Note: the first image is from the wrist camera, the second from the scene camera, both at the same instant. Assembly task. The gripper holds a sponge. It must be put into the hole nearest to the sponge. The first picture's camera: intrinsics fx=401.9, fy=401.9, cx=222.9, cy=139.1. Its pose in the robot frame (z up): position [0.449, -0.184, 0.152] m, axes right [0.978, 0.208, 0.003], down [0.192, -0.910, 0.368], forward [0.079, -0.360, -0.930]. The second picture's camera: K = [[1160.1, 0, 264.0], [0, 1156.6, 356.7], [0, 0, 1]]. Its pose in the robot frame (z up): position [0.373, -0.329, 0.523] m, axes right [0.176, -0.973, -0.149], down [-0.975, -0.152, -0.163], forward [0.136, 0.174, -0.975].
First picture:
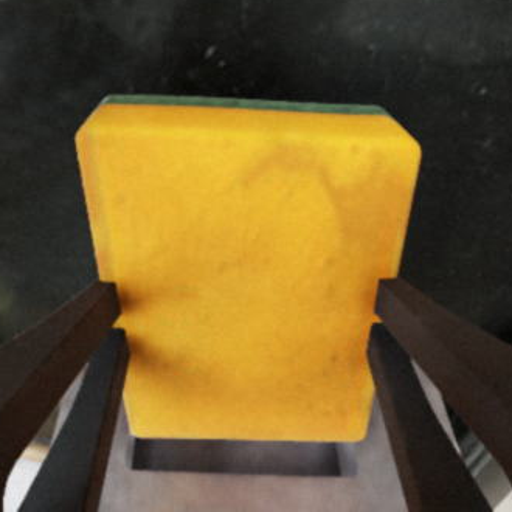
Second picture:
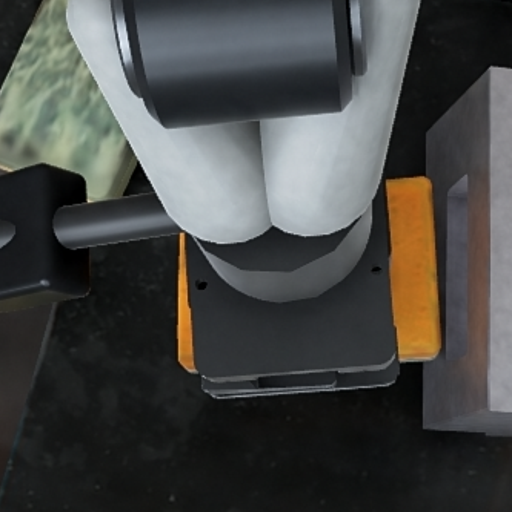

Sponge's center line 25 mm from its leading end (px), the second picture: (373, 272)
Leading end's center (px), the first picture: (245, 406)
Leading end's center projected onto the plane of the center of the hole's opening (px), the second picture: (453, 269)
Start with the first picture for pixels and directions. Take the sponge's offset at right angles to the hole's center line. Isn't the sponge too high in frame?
Yes
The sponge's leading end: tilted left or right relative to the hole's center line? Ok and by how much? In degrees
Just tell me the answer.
4° right
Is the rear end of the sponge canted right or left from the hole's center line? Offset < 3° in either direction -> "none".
Left
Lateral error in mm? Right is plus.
1 mm
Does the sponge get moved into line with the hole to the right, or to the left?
left
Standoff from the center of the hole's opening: 7 mm
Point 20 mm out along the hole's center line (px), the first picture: (247, 410)
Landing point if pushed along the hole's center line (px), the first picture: (243, 413)
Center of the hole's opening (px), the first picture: (241, 428)
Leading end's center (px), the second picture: (435, 268)
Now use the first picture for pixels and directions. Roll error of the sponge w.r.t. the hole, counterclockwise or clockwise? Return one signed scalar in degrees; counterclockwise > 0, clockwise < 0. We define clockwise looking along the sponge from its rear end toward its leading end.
-1
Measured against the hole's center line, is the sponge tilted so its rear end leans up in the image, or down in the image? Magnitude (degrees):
16° up
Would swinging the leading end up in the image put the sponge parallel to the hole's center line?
Yes
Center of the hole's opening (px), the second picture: (456, 269)
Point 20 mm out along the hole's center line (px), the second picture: (409, 265)
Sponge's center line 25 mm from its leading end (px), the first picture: (246, 355)
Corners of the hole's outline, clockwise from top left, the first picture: (136, 383), (343, 392), (359, 478), (122, 470)
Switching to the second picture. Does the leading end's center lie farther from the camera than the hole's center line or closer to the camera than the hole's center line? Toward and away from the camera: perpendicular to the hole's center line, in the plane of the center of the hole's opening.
Farther
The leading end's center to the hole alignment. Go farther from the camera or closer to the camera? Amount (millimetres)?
4 mm closer
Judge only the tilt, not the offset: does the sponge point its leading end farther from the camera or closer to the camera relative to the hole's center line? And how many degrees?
14° closer
